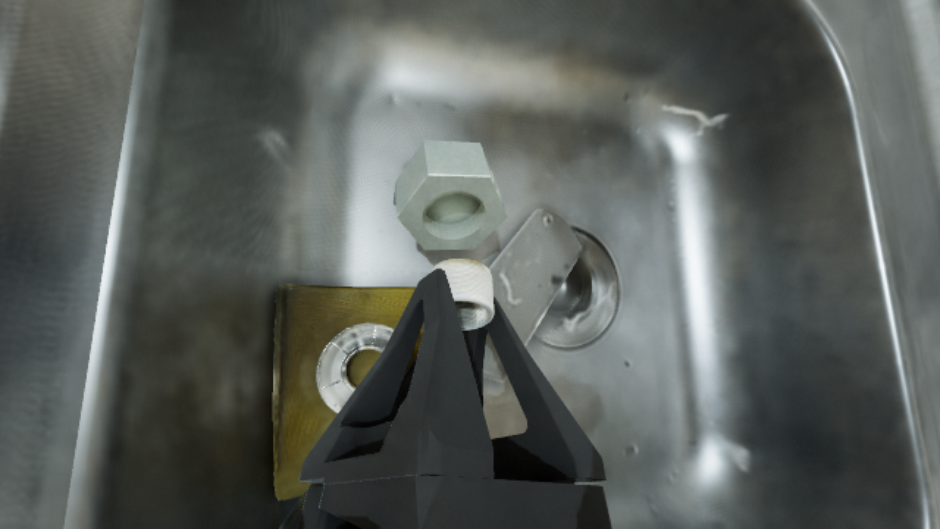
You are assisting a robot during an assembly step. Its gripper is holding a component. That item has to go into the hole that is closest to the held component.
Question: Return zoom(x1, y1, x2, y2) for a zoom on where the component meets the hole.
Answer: zoom(350, 180, 530, 360)
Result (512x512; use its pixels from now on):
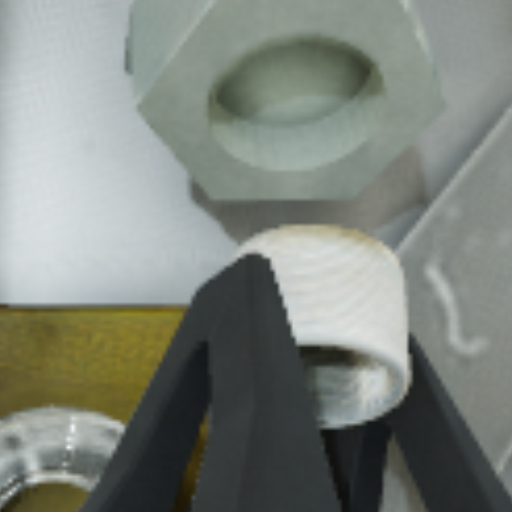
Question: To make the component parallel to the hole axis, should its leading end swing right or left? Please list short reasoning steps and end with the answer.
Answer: Leading end at (314, 278)
20 mm back along its center line: (312, 387)
If it were straight, that would be at (332, 384)
The difference has a component of 20.5 px left
At about 6.66 px/mm, that's 20.5 / 6.66 = 3.1 mm
Its back end leans asin(3.1 / 20) = 9° that way, so its leading end points right
Answer: Left
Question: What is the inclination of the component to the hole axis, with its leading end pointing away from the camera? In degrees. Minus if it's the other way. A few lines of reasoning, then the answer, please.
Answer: If it were straight, the component would be seen about 54° from end-on
It's seen about 55° from end-on
Its back end leans 55 - 54 = 1° away from the camera, so its leading end points toward the camera
Answer: -1
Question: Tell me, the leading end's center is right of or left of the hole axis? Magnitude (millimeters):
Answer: Left, 2.3 mm
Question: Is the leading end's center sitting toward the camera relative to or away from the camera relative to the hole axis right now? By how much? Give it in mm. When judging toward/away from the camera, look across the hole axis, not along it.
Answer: Away, 8.5 mm
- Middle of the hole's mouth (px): (297, 107)
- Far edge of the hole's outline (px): (307, 169)
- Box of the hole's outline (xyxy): [206, 34, 385, 170]
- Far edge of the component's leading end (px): (323, 326)
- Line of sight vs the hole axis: 43 deg
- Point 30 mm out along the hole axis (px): (321, 236)
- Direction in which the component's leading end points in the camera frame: [0.00, -0.79, 0.61]
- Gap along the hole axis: 31.5 mm
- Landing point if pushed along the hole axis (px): (290, 143)
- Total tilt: 9 deg
